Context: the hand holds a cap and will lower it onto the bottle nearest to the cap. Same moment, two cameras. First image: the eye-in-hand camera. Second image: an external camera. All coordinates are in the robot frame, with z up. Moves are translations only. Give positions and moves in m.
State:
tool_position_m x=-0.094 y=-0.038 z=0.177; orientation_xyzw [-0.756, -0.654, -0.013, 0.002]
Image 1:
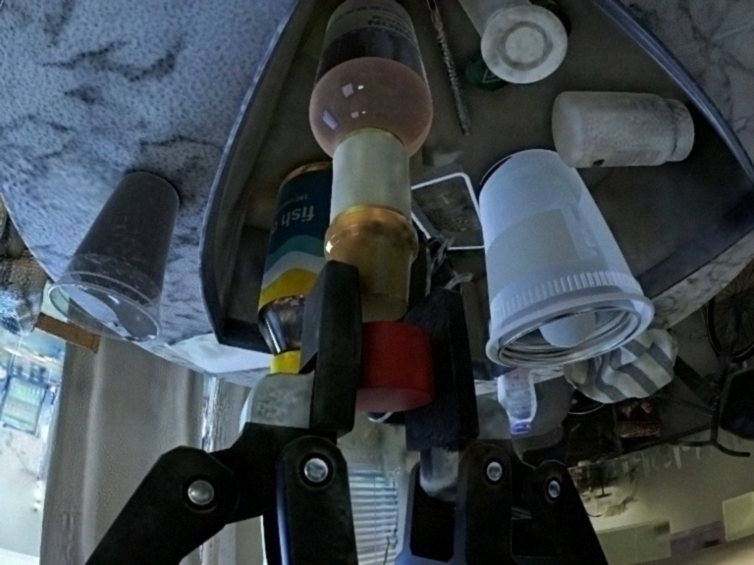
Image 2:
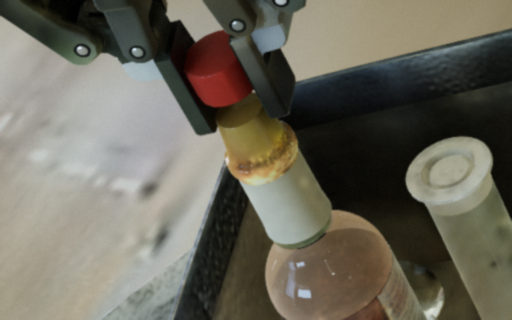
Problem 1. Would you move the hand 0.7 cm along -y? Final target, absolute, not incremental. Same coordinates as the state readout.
x=-0.094 y=-0.045 z=0.177
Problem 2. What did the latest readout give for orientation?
[-0.756, -0.654, -0.013, 0.002]
